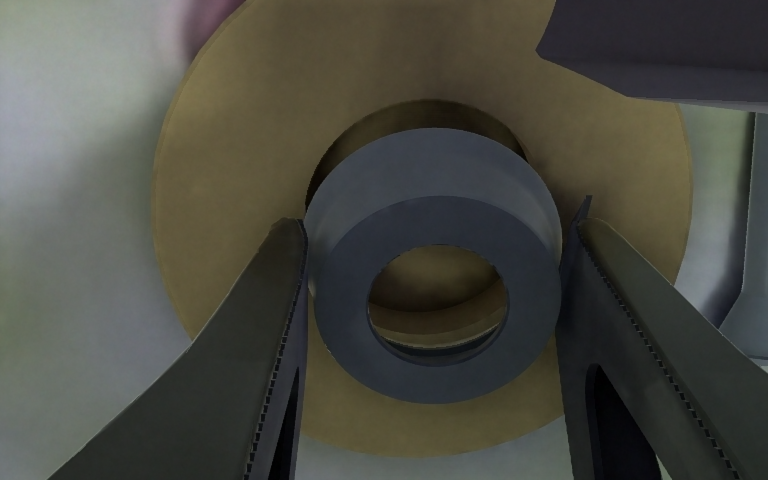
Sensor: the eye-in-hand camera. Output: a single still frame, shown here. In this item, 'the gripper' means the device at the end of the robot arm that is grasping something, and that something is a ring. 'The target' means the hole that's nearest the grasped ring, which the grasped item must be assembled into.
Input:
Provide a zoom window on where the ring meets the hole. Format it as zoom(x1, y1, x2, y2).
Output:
zoom(220, 0, 630, 410)
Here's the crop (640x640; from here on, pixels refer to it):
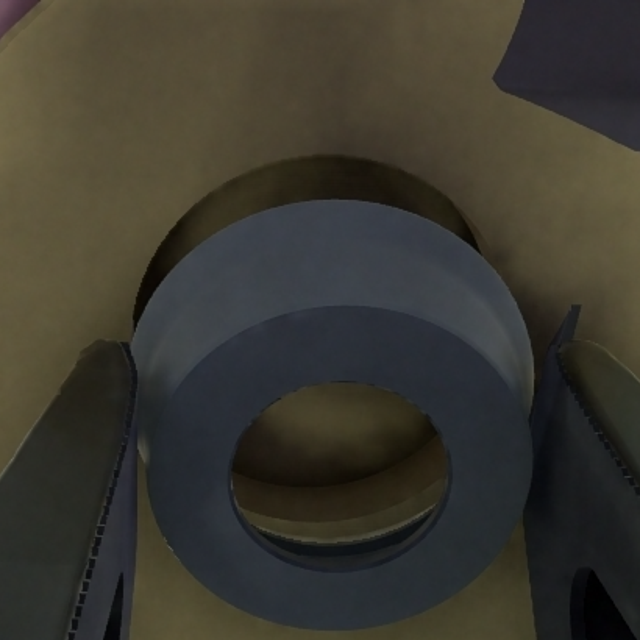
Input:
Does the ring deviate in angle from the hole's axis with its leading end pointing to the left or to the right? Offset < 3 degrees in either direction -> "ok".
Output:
right
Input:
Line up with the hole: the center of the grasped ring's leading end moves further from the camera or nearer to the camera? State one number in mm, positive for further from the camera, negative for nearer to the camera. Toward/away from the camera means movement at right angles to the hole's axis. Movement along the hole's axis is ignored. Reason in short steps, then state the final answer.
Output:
Leading end at [329, 389], hole at [322, 346]
Gap along the axis ≈ 11.7 mm
Pushed straight in, it lands at [316, 352]
Its miss has a component of 3.0 px further from the camera
Scale that way ≈ 9.75 px/mm
Offset = 3.0 / 9.75 = 0.3 mm
Final answer: -0.3
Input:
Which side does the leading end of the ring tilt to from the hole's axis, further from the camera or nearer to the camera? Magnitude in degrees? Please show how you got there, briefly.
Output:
If it were straight, the ring would be seen about 20° from end-on
It's seen about 28° from end-on
Its tail end leans 28 - 20 = 8° further from the camera, so its leading end points nearer to the camera
Final answer: 8 degrees nearer
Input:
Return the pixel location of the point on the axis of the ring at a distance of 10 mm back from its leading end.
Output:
[335, 446]
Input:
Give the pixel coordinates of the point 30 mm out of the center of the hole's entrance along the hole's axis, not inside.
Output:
[363, 459]
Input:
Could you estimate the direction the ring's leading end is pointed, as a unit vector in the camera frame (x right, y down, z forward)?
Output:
[-0.01, -0.46, 0.89]
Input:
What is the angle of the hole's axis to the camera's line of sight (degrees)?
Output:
18
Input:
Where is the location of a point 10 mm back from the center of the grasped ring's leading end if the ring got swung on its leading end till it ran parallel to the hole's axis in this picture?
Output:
[342, 428]
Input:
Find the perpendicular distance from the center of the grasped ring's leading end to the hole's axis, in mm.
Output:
0.8
